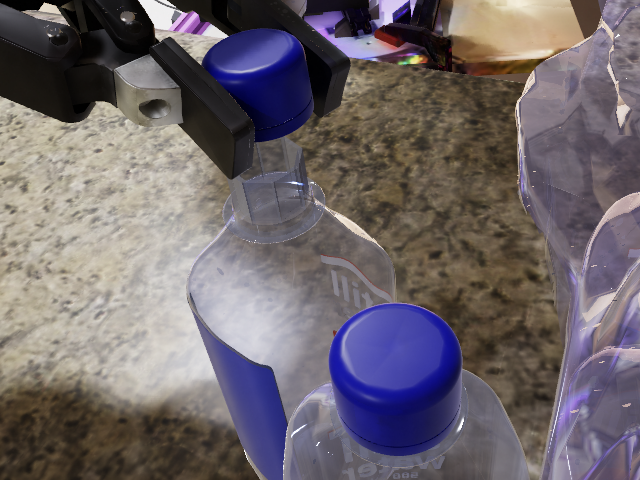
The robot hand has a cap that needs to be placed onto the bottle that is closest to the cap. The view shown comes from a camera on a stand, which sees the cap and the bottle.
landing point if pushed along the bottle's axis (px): (271,144)
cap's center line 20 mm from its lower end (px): (250,51)
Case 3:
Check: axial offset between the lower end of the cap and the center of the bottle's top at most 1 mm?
no
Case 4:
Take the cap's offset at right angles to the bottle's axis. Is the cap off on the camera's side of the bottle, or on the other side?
the other side
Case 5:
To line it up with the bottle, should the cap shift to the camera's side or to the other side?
the camera's side
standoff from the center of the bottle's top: 11.4 mm
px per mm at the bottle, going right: 3.4
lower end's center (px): (264,112)
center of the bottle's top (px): (263,158)
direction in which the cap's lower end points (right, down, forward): [0.15, 0.71, 0.68]
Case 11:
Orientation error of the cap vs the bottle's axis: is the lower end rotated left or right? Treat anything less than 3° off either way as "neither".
neither
